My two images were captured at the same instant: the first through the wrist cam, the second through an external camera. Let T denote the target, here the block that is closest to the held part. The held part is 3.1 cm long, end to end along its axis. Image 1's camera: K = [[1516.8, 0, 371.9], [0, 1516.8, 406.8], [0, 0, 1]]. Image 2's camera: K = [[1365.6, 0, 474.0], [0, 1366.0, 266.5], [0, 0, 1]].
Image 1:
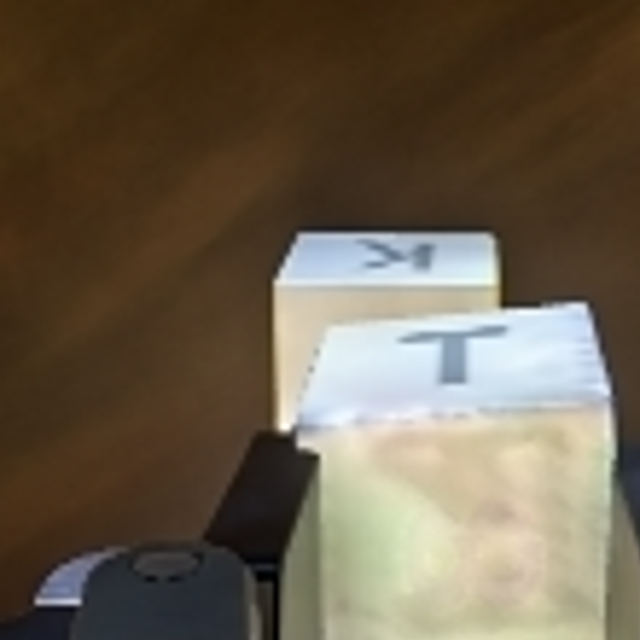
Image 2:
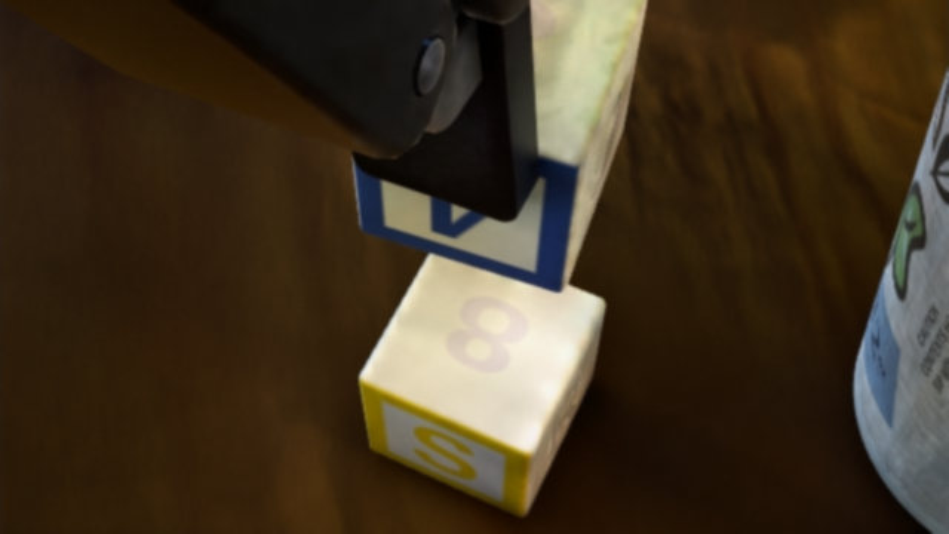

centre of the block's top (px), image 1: (384, 389)
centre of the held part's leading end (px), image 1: (465, 437)
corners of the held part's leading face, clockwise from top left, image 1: (319, 324), (589, 300), (604, 545), (349, 564)
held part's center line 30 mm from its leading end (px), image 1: (465, 548)
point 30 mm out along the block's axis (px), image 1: (370, 475)
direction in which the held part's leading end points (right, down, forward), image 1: [0.06, -0.34, 0.94]
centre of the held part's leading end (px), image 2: (494, 179)
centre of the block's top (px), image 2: (484, 337)
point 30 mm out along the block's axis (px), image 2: (486, 237)
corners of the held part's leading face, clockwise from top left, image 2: (432, 72), (625, 127), (563, 298), (357, 235)
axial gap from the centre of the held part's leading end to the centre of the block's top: 27 mm
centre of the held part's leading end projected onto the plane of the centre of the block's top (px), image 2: (491, 274)
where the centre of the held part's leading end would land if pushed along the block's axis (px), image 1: (466, 364)
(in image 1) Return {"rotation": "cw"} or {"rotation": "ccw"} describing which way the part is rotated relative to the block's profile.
{"rotation": "ccw"}
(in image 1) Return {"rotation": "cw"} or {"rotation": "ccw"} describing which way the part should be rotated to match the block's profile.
{"rotation": "cw"}
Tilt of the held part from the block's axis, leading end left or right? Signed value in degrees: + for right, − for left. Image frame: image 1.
0
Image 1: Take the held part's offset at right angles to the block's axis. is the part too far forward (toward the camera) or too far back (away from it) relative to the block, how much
too far forward, 5 mm
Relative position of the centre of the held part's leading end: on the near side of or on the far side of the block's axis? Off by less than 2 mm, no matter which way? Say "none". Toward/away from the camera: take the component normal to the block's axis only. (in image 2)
far side
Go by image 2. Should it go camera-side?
Yes.
